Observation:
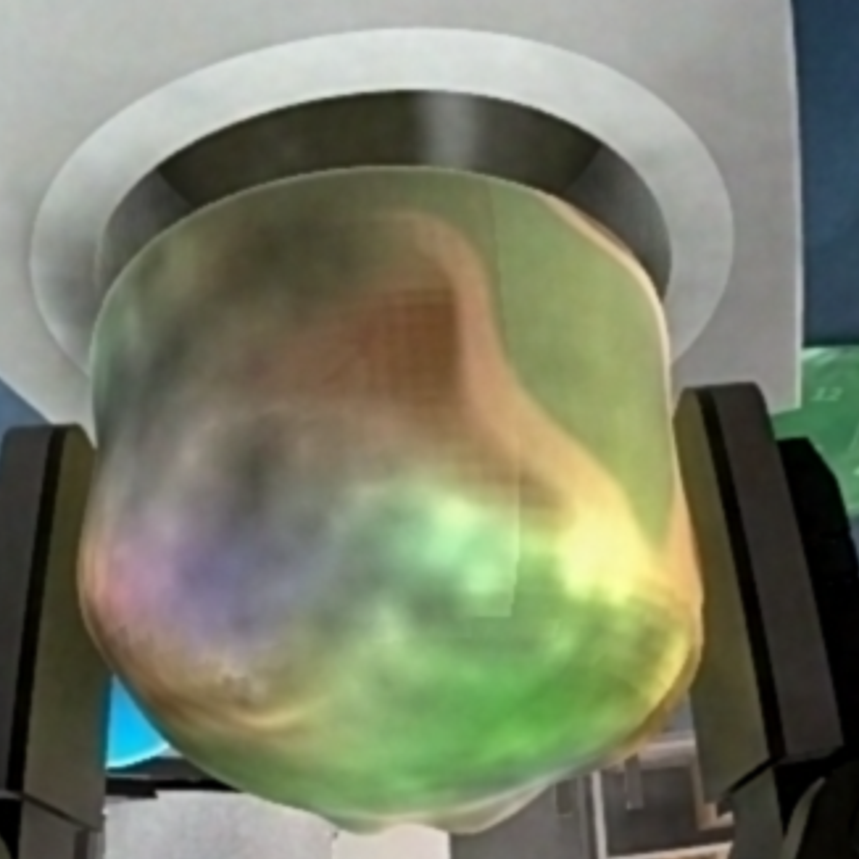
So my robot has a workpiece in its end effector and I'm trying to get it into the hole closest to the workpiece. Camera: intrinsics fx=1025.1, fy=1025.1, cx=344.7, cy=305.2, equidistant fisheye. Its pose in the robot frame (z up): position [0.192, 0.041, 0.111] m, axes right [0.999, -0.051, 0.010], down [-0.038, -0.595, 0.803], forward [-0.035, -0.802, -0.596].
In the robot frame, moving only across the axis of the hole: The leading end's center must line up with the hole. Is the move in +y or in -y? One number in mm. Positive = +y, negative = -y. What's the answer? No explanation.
4.5

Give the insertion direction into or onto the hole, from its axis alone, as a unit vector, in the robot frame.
[0.00, 0.00, -1.00]

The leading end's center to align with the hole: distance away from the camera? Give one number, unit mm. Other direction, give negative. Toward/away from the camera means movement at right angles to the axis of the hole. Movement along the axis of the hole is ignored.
-4.5

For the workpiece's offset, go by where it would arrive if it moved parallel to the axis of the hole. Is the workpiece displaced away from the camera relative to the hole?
Yes

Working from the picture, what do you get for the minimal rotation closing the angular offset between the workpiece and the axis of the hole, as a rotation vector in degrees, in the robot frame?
[1, 0, 0]

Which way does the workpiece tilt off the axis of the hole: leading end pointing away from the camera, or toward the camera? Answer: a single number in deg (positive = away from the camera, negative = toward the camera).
0.9

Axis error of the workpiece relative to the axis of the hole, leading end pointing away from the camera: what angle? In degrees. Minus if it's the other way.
0.9

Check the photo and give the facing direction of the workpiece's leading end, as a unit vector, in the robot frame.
[-0.01, -0.02, -1.00]

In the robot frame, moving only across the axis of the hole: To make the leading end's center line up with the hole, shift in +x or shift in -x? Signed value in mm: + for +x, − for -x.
0.9
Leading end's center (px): [377, 347]
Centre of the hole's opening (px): [383, 304]
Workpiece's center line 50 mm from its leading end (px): [394, 809]
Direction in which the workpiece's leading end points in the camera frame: [-0.02, -0.79, 0.61]
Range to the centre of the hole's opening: 11.1 cm
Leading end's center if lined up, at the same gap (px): [384, 323]
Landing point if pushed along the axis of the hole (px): [376, 328]
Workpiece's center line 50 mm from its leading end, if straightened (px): [390, 810]
